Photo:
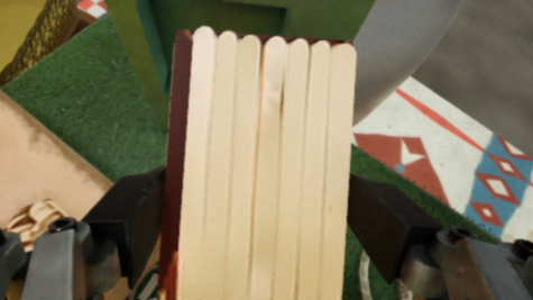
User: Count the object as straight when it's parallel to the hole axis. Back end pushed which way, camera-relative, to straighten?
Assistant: Toward the camera.
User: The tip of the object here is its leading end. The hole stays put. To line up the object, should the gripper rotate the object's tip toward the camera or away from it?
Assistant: Rotate the tip 22.4° away from the camera.
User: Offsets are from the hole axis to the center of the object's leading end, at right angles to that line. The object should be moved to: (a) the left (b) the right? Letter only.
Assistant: a
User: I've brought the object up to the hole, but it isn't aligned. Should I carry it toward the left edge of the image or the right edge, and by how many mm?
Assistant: The left edge, 23.7 mm
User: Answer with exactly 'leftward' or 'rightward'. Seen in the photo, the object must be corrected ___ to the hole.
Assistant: leftward
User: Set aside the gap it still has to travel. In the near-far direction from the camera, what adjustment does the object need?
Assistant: Move it farther from the camera.
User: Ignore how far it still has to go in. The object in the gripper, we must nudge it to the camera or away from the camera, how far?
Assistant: Away from the camera, 13.7 mm.
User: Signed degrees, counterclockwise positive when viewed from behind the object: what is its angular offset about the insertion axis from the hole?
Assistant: +1.6
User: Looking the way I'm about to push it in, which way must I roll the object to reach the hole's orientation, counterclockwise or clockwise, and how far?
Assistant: Clockwise, 1.6°.
